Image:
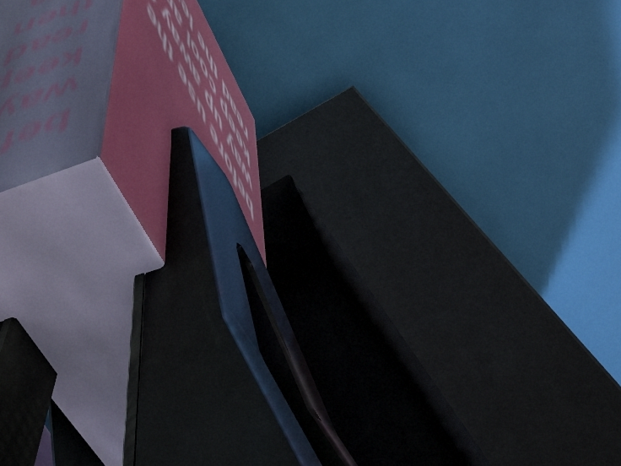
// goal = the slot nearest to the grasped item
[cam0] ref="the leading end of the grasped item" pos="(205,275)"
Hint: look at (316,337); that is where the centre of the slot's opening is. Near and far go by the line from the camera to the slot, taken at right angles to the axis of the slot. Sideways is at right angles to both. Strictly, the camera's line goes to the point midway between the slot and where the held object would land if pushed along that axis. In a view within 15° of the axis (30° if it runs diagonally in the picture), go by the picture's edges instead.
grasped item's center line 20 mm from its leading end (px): (147,175)
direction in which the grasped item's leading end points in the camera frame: [0.37, 0.75, 0.55]
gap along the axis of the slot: 27 mm
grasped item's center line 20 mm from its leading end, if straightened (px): (150,186)
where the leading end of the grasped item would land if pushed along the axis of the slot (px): (265,370)
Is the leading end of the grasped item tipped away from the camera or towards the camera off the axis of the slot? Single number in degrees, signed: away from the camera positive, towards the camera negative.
-7
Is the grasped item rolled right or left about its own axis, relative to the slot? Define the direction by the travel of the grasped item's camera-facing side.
left
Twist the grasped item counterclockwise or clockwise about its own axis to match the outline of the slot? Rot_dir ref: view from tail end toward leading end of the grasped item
counterclockwise
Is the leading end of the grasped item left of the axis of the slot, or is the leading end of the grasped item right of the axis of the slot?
left
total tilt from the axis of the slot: 7°
